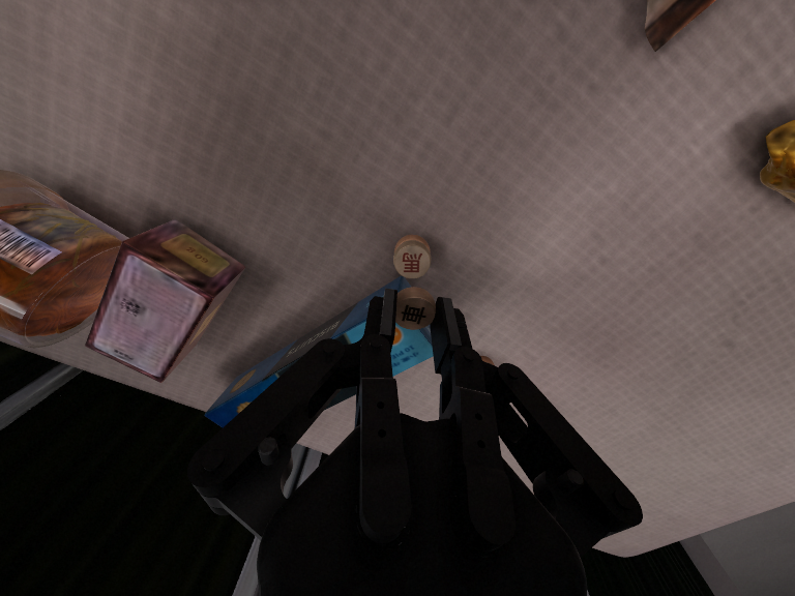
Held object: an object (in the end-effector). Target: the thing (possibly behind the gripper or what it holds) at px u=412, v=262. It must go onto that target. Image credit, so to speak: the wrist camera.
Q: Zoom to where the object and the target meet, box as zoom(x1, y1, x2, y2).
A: zoom(340, 230, 460, 350)
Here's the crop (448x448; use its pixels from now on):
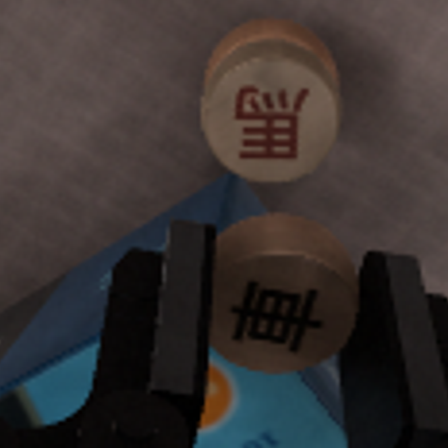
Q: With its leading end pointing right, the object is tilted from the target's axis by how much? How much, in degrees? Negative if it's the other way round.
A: 0.3
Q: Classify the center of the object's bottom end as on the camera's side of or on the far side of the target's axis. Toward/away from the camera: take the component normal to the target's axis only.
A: far side
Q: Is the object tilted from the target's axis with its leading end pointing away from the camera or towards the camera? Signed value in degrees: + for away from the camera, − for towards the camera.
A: -6.5
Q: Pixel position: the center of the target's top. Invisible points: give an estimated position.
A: (271, 123)
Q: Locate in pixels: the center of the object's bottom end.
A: (275, 274)
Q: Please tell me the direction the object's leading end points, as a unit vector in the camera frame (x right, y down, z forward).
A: [0.03, -0.60, 0.80]
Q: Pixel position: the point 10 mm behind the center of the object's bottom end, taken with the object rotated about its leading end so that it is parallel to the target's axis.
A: (277, 309)
